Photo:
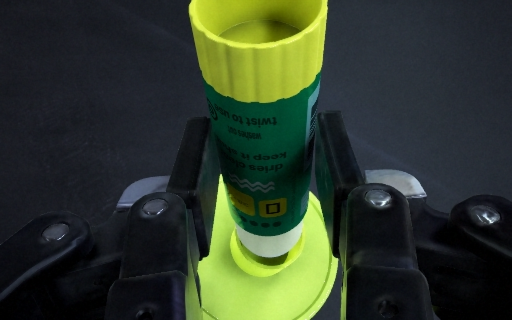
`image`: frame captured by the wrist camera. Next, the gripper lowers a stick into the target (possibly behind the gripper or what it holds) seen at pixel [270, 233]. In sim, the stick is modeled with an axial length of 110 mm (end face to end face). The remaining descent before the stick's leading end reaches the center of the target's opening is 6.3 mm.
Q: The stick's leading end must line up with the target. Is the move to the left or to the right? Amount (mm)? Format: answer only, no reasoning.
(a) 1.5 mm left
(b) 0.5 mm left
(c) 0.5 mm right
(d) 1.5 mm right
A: d
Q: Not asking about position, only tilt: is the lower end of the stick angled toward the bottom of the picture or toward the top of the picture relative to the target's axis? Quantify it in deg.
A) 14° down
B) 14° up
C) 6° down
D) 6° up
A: A
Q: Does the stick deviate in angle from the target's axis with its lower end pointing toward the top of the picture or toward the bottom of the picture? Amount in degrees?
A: down, 14°
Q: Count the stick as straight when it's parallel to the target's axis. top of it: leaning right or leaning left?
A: left
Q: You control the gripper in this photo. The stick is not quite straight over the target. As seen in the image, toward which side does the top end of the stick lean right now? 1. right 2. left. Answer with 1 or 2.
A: 2
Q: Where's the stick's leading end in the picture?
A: (269, 230)
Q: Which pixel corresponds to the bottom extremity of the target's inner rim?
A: (271, 266)
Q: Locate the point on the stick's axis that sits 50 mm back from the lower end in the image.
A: (266, 160)
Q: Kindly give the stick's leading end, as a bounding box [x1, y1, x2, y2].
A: [239, 204, 299, 258]
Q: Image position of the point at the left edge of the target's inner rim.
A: (238, 232)
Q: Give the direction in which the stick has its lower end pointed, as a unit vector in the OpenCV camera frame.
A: [0.05, 0.58, 0.81]
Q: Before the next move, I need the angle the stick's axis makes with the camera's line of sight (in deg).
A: 26°
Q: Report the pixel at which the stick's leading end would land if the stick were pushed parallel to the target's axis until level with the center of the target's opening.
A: (267, 233)
